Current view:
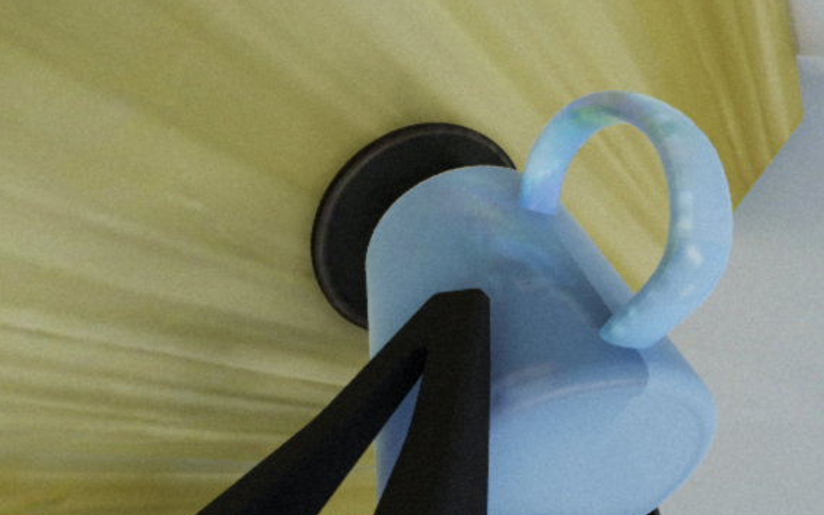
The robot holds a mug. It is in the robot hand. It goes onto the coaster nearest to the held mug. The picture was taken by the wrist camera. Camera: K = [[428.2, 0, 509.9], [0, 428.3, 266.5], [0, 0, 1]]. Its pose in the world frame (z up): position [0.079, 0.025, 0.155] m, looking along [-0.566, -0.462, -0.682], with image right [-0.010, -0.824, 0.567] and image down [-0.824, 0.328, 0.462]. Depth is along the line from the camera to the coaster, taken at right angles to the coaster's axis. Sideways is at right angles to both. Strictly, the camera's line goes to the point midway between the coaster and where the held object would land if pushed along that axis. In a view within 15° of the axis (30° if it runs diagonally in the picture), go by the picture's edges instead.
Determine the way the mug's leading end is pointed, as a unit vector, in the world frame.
[0.04, -0.31, -0.95]
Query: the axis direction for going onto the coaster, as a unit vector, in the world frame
[0.00, 0.00, -1.00]
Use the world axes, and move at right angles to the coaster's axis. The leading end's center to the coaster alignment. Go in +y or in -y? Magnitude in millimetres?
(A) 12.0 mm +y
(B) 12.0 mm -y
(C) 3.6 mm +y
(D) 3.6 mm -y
D
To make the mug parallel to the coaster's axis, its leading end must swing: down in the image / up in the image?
Down
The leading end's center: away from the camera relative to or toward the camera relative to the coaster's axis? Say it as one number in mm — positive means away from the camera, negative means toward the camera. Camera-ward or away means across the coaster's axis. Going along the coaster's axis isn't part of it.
-13.7
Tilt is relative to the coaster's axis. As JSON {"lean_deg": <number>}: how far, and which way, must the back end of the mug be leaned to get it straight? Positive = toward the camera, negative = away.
{"lean_deg": -8}
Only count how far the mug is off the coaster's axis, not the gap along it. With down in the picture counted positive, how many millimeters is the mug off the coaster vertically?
-5.0 mm
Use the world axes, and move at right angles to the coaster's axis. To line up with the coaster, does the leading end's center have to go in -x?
Yes
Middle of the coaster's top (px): (435, 241)
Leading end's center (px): (475, 262)
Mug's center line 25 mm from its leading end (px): (490, 304)
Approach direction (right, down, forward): [-0.57, -0.46, 0.68]
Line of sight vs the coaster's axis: 37°
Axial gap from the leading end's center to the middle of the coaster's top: 45.7 mm
